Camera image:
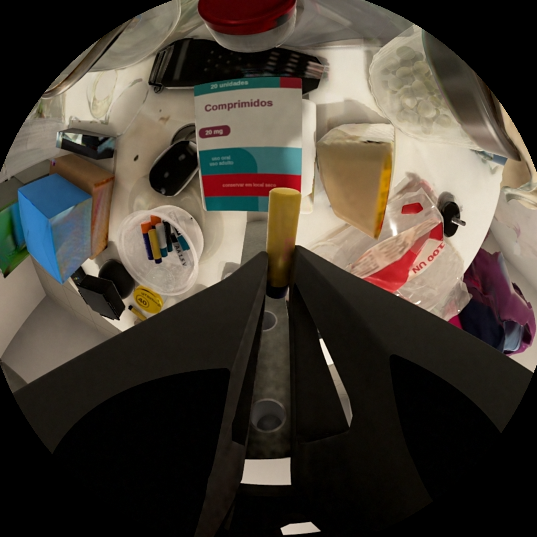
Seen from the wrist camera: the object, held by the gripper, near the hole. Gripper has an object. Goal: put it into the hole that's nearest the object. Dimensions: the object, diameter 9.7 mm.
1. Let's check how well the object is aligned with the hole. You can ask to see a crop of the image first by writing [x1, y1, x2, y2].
[190, 170, 370, 350]
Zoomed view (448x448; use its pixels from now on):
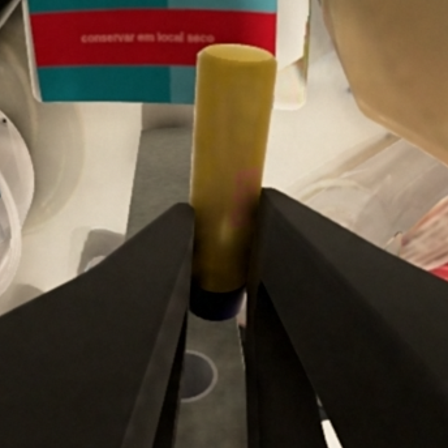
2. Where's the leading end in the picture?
(213, 308)
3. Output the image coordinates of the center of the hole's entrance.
(182, 375)
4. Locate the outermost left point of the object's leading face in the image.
(186, 308)
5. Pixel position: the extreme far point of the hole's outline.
(182, 352)
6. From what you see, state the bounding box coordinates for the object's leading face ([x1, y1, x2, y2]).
[186, 290, 239, 327]
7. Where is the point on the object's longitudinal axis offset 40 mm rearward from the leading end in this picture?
(237, 67)
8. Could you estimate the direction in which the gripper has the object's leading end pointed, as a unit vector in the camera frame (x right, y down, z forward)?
[-0.05, 0.80, 0.60]
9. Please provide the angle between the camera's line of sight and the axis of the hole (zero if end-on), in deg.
41°
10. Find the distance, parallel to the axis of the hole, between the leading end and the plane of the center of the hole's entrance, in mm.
18.2 mm
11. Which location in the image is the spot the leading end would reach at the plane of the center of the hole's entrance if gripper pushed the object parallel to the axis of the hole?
(214, 379)
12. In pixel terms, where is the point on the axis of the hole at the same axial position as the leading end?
(176, 304)
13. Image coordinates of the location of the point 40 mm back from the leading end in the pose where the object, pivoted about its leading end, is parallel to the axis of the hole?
(206, 64)
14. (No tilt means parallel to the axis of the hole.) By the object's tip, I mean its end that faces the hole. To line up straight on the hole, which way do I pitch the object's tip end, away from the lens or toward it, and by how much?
Toward the lens, 2°
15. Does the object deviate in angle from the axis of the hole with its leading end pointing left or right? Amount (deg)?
left, 5°
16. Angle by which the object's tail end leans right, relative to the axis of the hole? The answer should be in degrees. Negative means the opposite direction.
5
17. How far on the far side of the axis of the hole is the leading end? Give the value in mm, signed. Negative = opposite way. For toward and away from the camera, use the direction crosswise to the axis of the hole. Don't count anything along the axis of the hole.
-1.4
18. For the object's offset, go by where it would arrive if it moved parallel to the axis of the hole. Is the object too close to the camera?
Yes.
